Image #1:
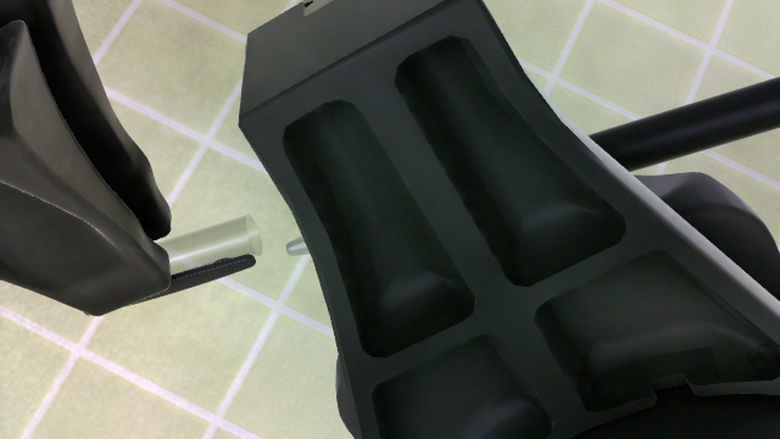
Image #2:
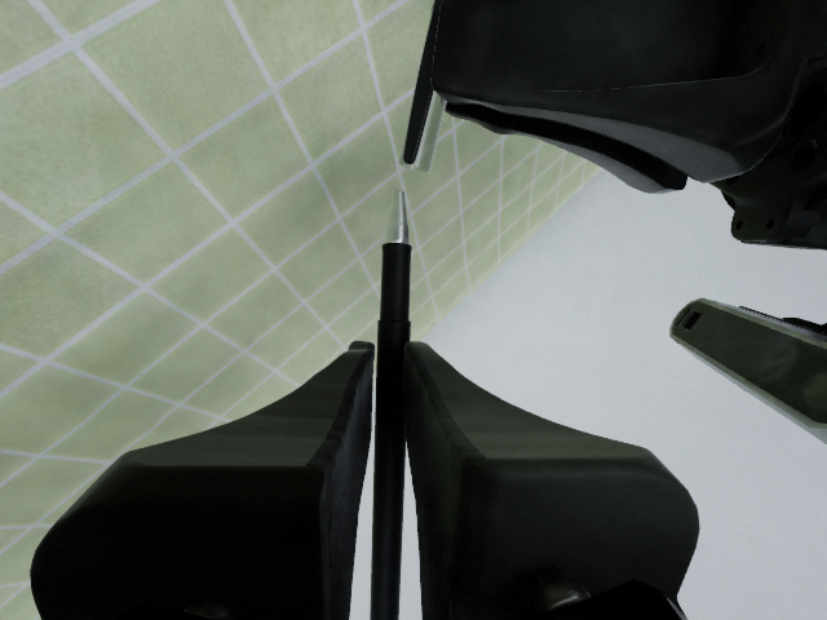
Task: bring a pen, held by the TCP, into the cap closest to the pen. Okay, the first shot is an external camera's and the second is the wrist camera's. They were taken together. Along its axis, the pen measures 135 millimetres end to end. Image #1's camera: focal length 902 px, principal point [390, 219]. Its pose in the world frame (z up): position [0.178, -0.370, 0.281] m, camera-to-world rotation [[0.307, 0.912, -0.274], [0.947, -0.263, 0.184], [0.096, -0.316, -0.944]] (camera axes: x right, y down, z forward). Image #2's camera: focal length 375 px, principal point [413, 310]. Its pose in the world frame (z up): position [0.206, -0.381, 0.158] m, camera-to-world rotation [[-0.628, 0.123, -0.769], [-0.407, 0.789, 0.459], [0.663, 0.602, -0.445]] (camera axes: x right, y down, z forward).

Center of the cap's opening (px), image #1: [254, 235]
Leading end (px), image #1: [289, 249]
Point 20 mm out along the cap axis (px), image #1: [337, 210]
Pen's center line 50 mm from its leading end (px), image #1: [494, 188]
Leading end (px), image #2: [398, 191]
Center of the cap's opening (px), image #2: [414, 168]
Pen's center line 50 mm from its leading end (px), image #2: [392, 367]
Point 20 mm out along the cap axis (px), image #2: [398, 235]
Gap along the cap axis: 0.76 cm
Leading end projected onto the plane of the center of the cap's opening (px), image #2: [404, 163]
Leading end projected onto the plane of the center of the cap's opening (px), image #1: [257, 259]
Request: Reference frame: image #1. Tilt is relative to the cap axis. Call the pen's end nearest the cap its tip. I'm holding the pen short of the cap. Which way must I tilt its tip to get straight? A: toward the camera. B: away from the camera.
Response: A
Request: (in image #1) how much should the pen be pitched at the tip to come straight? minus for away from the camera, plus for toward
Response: +19°
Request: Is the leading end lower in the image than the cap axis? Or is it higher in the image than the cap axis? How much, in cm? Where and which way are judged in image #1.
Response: Lower, 0.54 cm
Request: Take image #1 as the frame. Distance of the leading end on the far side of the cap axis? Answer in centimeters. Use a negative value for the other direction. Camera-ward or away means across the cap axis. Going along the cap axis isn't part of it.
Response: -0.31
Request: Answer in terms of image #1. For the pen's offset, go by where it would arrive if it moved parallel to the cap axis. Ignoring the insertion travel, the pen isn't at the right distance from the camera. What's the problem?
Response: It's too close to the camera.
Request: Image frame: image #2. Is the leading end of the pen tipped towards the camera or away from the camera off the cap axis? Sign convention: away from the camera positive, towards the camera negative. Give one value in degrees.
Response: 16
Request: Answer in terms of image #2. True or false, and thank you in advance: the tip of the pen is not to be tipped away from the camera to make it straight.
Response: True
